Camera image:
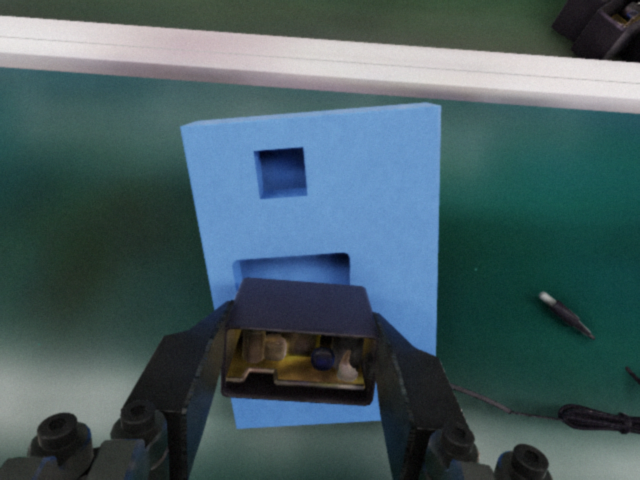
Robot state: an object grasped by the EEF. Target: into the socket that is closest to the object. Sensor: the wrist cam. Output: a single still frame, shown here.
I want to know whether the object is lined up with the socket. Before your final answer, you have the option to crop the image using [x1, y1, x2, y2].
[150, 140, 430, 420]
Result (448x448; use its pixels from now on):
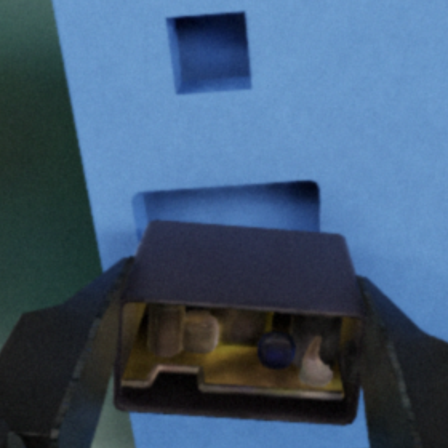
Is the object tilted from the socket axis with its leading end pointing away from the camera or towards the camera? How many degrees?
4° away
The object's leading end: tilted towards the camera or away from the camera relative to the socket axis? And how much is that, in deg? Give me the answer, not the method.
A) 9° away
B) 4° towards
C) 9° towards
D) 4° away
D
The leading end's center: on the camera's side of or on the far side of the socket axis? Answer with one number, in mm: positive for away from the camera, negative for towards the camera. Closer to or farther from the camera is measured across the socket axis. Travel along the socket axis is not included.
+1.4
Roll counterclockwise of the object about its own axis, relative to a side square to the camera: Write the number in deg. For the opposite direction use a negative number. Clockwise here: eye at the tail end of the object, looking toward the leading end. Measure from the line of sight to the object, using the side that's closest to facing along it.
-2
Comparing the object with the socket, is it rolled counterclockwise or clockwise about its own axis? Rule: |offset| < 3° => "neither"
clockwise
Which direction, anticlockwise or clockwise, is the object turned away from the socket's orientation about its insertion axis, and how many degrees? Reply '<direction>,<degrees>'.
clockwise,10
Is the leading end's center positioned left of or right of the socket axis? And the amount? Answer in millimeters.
4.9 mm right
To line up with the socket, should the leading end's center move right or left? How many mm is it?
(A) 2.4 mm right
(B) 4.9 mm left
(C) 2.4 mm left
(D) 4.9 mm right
B
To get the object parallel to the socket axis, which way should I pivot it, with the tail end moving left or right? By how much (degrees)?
1° left
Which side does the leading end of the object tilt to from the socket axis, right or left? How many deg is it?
1° left
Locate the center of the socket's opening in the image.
(229, 232)
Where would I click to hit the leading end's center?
(243, 272)
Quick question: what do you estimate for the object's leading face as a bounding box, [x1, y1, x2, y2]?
[142, 216, 347, 325]
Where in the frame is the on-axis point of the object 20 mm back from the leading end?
(241, 312)
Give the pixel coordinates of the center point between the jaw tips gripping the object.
(245, 275)
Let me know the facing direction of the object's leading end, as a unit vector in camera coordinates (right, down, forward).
[-0.02, -0.29, 0.96]
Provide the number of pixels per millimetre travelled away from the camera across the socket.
3.3
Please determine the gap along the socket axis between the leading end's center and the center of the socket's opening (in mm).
18.4
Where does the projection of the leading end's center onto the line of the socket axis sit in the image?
(224, 265)
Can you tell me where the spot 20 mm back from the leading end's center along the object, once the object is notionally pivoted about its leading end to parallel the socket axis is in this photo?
(239, 317)
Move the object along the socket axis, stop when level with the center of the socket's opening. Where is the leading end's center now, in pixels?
(246, 238)
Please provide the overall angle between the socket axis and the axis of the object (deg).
4
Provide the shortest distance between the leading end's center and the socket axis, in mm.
5.1
